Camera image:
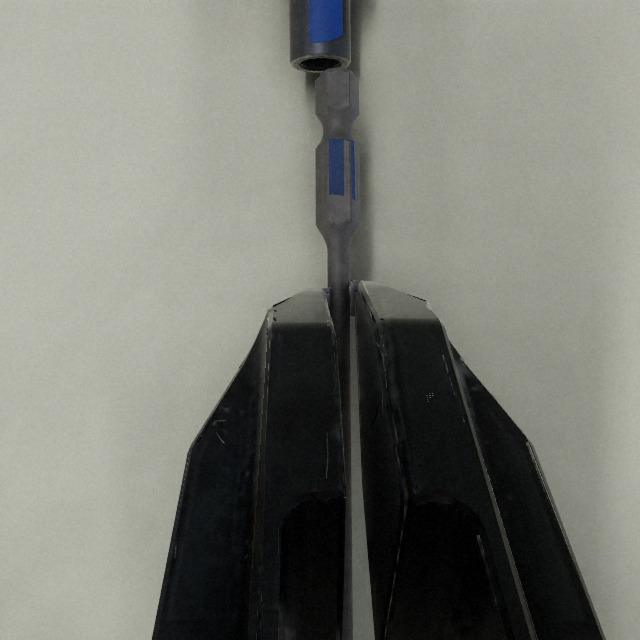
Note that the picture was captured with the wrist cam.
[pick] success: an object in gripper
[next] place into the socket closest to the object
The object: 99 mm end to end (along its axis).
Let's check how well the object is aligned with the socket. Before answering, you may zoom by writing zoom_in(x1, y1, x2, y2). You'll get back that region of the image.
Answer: zoom_in(190, 0, 520, 330)
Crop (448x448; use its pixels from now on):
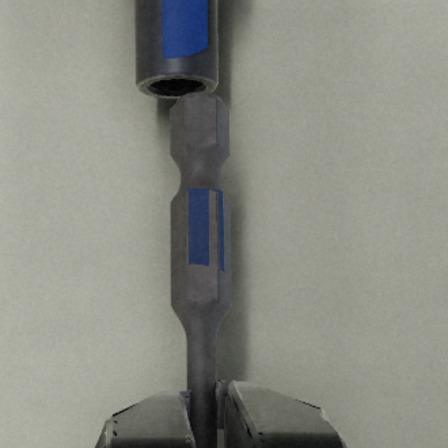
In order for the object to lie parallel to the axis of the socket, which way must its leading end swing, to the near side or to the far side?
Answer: near side
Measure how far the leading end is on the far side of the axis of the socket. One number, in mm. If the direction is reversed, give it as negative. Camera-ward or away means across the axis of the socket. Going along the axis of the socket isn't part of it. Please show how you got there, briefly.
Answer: Leading end at (199,102), socket at (177,87)
Gap along the axis ≈ 3.2 mm
Pushed straight in, it lands at (199,75)
Its miss has a component of 12.2 px to the near side
Scale that way ≈ 2.41 px/mm
Offset = 12.2 / 2.41 = 5.1 mm
Answer: -5.1
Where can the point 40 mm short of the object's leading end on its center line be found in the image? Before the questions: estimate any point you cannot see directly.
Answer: (202,431)
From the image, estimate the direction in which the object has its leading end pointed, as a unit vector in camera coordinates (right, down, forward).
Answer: [0.00, -0.99, 0.16]
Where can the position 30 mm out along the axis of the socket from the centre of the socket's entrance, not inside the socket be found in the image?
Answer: (180,328)
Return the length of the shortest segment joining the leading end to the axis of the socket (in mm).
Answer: 5.7 mm
